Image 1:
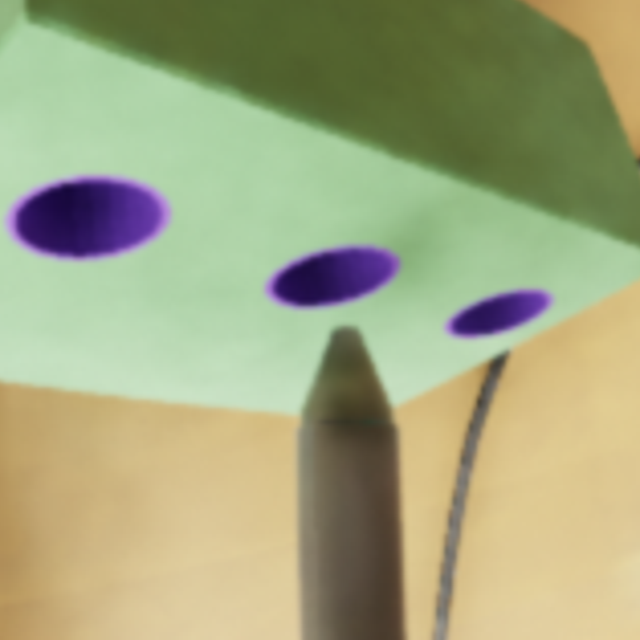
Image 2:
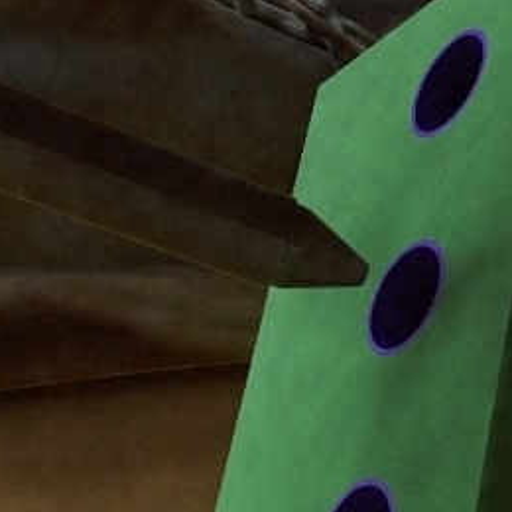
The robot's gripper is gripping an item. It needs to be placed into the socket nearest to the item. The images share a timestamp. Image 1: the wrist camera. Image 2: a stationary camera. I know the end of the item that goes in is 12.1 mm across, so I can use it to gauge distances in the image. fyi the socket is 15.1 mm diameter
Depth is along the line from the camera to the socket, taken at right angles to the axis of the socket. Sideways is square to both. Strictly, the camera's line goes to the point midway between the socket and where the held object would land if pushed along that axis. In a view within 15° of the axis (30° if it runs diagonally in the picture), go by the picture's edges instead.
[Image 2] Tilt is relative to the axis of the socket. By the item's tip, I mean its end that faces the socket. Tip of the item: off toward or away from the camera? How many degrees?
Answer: Toward, 13.5°
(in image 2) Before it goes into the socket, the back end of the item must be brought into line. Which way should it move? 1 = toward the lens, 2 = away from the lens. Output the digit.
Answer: 1
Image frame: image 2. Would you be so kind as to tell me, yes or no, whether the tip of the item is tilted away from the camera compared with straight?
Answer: No
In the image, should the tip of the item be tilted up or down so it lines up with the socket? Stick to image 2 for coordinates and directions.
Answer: down
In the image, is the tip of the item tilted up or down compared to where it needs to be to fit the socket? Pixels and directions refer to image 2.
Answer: up
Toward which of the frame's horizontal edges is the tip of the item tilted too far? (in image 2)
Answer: Toward the top edge
